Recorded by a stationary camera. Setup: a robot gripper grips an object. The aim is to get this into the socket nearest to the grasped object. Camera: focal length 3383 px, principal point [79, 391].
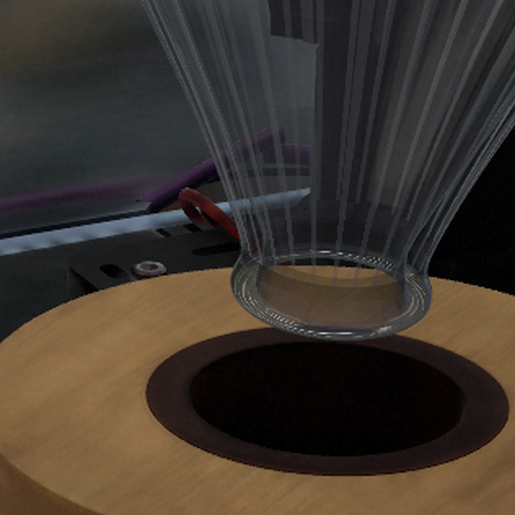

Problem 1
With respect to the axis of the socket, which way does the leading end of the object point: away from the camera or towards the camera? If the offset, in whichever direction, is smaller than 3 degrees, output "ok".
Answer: away

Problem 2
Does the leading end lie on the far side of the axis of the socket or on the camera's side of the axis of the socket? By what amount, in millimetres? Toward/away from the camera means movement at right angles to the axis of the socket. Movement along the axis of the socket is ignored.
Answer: camera's side, 5.2 mm

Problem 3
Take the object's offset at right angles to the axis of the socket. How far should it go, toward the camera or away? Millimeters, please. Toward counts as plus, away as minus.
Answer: -5.2 mm

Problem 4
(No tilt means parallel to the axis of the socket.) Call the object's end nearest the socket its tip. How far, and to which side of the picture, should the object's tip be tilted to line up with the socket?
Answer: 2.6° to the right

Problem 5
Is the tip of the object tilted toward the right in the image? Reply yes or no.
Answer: no
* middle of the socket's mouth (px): [327, 396]
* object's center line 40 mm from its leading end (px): [352, 74]
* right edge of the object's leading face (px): [431, 304]
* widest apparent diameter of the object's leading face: 203 px
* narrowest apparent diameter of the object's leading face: 92 px
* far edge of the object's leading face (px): [333, 250]
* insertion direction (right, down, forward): [-0.02, 0.91, 0.41]
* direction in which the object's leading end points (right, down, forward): [-0.05, 0.87, 0.49]
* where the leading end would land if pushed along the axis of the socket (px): [324, 408]
